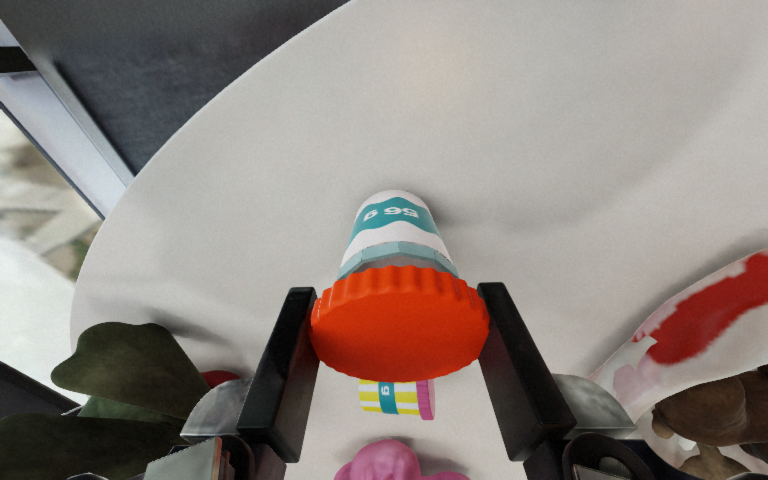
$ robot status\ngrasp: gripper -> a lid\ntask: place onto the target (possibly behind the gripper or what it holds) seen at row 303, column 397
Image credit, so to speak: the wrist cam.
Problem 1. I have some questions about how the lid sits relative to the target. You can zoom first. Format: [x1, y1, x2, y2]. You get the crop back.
[220, 150, 500, 430]
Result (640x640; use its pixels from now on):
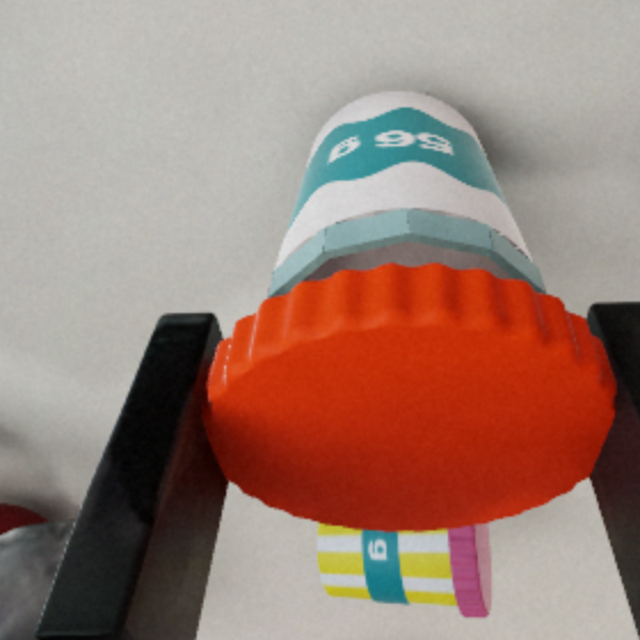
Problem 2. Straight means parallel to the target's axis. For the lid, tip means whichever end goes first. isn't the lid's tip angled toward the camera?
yes
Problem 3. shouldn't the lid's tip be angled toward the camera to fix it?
no
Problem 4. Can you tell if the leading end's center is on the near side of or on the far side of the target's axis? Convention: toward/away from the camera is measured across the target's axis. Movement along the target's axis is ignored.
Near side
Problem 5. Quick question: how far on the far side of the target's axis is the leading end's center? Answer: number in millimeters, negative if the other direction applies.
-5
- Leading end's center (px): (406, 394)
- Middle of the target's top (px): (406, 349)
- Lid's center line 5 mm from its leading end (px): (408, 429)
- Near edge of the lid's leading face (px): (399, 258)
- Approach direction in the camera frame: [0.00, -0.59, 0.81]
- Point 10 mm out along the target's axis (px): (409, 405)
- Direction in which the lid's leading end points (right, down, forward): [0.00, -0.66, 0.76]
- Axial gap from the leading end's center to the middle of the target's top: 12 mm
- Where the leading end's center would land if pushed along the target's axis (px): (403, 326)
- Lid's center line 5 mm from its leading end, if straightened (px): (408, 427)
